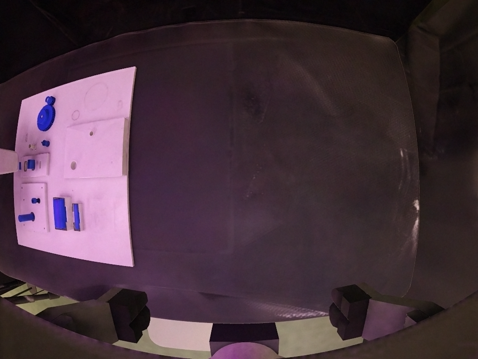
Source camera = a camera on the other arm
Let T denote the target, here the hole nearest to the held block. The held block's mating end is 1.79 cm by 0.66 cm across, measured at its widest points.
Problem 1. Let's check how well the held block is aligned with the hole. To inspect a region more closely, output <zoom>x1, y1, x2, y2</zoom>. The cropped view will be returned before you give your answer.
<zoom>0, 110, 100, 210</zoom>
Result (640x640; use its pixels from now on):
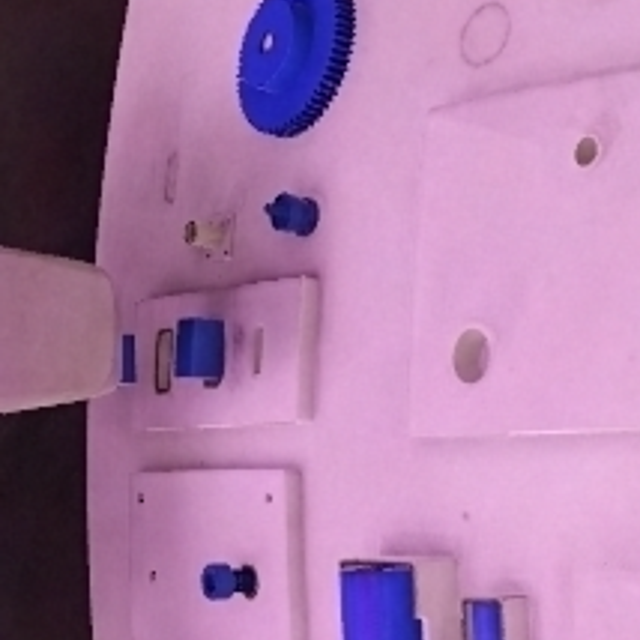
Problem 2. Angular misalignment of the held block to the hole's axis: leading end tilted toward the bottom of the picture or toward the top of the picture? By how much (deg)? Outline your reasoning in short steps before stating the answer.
Leading end at [131, 359]
10 mm back along its center line: [111, 360]
If it were straight, that would be at [112, 357]
The difference has a component of 2.6 px toward the bottom of the picture
At about 2.79 px/mm, that's 2.6 / 2.79 = 0.9 mm
Its back end leans asin(0.9 / 10) = 5° that way, so its leading end points toward the top of the picture
So: up, 5 deg
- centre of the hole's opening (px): [163, 361]
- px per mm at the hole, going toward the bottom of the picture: 2.7
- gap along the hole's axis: 16.5 mm
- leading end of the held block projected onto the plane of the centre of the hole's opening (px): [163, 362]
